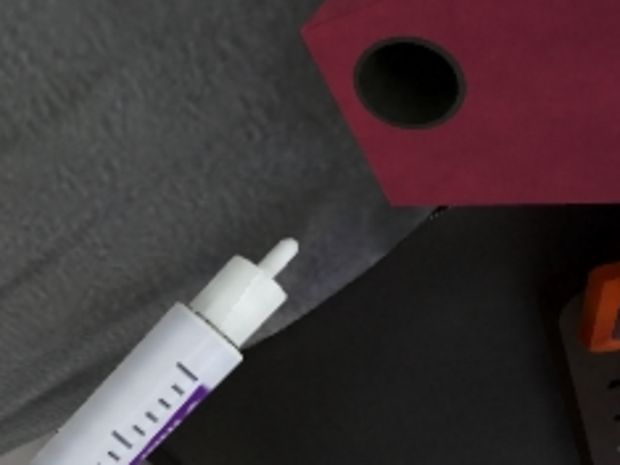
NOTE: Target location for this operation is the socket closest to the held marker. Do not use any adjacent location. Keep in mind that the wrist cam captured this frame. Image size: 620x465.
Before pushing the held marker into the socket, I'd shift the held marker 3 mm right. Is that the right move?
No. That move goes the wrong way. Swing the held marker's back end 3.2° right and 12.4° to the near side, pivoting on its leading end. Move the held marker 3 mm left. Then slide it straight in.
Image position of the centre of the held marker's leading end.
(294, 240)
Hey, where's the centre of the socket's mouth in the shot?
(405, 86)
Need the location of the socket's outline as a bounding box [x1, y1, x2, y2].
[359, 42, 458, 124]
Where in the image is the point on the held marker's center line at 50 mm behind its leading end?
(95, 450)
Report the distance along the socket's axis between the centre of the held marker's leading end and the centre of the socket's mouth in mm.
32 mm
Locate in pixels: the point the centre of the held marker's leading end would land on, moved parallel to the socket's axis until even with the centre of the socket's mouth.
(420, 93)
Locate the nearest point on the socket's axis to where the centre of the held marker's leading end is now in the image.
(281, 232)
